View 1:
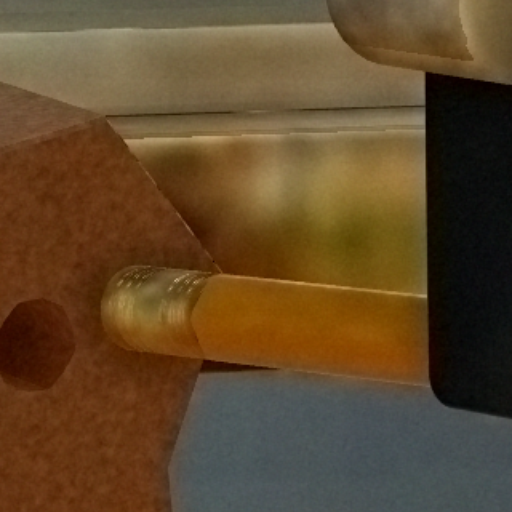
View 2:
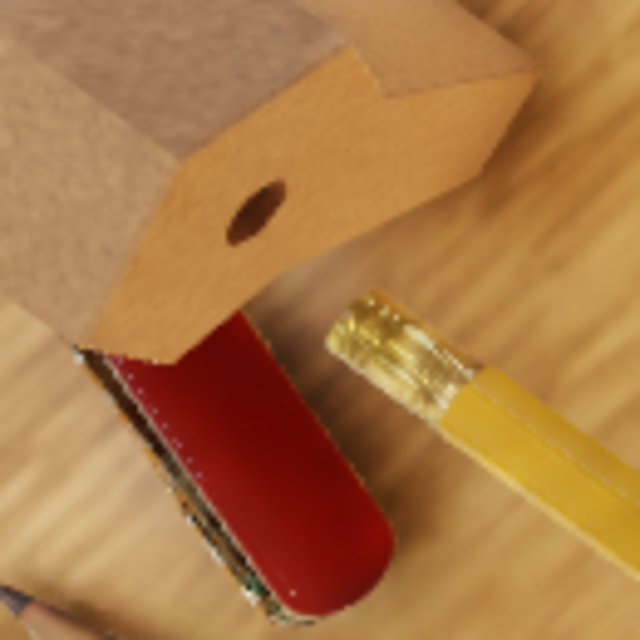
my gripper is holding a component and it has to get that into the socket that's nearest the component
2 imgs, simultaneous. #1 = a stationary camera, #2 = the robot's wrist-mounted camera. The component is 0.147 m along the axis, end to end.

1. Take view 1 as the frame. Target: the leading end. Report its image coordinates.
(135, 305)
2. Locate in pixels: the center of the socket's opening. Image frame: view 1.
(34, 345)
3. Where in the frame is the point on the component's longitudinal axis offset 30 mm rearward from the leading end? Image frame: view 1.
(349, 330)
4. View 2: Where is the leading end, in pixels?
(355, 318)
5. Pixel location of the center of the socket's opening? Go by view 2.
(256, 212)
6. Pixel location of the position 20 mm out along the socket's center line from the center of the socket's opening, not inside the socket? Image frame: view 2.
(416, 328)
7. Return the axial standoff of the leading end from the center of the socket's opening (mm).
16.1 mm
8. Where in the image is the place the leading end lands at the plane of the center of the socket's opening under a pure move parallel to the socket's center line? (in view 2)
(218, 219)
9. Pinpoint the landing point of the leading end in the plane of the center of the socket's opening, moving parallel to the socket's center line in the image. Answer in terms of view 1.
(34, 268)
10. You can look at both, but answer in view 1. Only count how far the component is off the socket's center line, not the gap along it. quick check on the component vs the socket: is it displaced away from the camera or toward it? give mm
toward the camera, 2.8 mm
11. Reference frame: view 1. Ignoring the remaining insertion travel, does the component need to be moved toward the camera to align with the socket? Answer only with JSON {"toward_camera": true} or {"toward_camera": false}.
{"toward_camera": false}
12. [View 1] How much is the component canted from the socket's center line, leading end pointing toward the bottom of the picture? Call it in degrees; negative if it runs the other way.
8
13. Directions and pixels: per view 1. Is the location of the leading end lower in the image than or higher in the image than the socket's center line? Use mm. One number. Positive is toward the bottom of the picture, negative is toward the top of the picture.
-6.3
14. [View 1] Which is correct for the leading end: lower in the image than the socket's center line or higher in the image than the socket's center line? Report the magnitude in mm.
Higher, 6.3 mm
